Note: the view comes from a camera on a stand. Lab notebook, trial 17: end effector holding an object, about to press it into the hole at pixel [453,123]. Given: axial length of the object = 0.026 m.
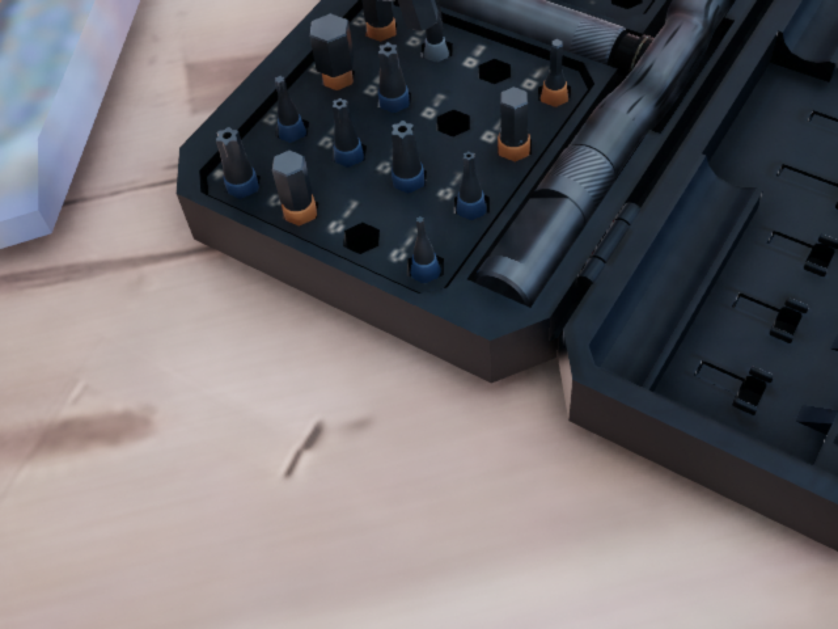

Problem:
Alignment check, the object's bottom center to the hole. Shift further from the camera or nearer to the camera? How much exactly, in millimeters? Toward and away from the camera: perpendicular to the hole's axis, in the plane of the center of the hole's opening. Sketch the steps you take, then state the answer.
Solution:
Bottom at (423, 21), hole at (453, 123)
Gap along the axis ≈ 22.0 mm
Pushed straight in, it lands at (430, 101)
Its miss has a component of 24.1 px further from the camera
Scale that way ≈ 3.31 px/mm
Offset = 24.1 / 3.31 = 7.3 mm
=> 7.3 mm nearer
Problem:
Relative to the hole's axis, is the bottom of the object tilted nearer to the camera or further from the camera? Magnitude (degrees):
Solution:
5° nearer
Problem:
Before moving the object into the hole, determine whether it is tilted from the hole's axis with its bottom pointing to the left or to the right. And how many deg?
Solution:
11° right
